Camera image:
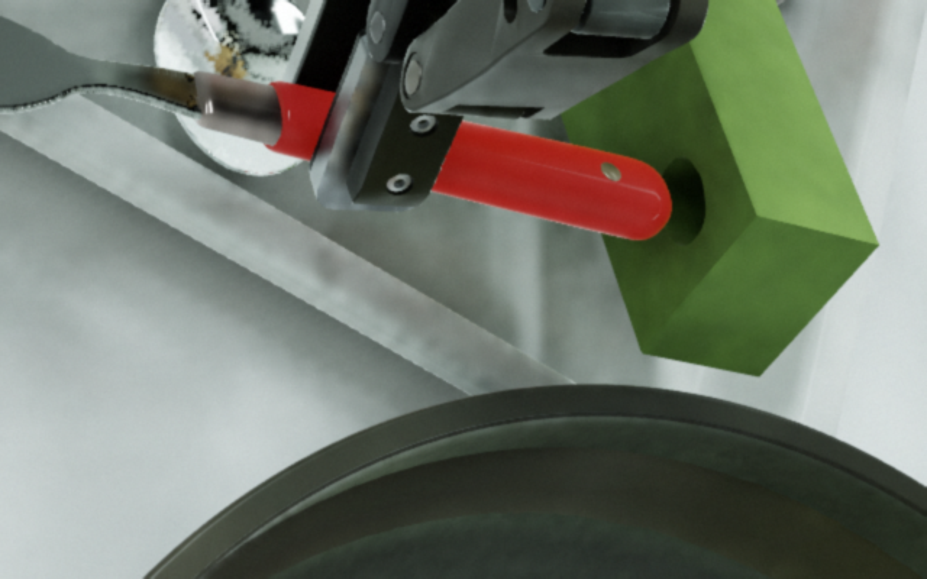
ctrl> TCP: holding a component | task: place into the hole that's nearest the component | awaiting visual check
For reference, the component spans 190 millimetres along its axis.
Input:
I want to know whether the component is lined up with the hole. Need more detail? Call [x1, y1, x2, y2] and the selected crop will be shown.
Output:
[360, 90, 740, 470]
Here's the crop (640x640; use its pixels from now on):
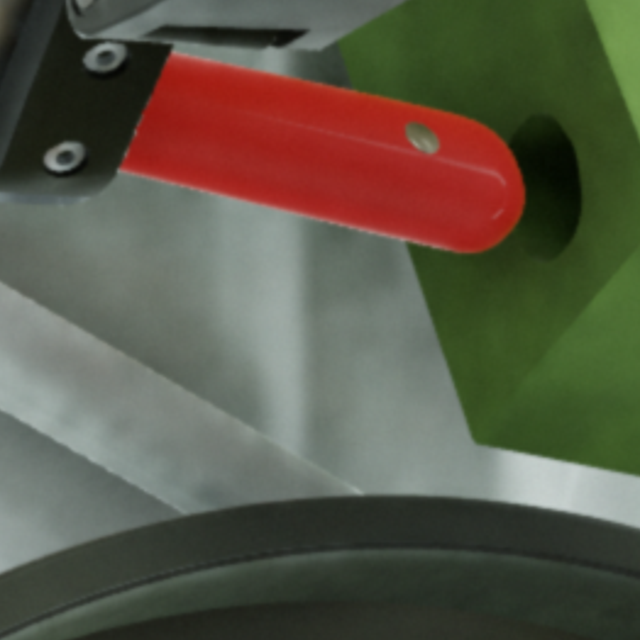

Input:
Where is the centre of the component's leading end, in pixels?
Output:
(512, 196)

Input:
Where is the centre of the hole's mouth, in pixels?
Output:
(541, 187)

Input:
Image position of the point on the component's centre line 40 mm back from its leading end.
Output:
(222, 127)

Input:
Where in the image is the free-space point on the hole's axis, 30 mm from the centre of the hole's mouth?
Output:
(327, 136)

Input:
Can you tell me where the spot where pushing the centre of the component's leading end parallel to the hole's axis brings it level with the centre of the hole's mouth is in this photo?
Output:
(535, 201)

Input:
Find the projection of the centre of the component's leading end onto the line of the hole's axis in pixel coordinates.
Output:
(519, 181)

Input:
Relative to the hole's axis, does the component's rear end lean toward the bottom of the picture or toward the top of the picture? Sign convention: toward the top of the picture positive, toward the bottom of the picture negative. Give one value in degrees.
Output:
0
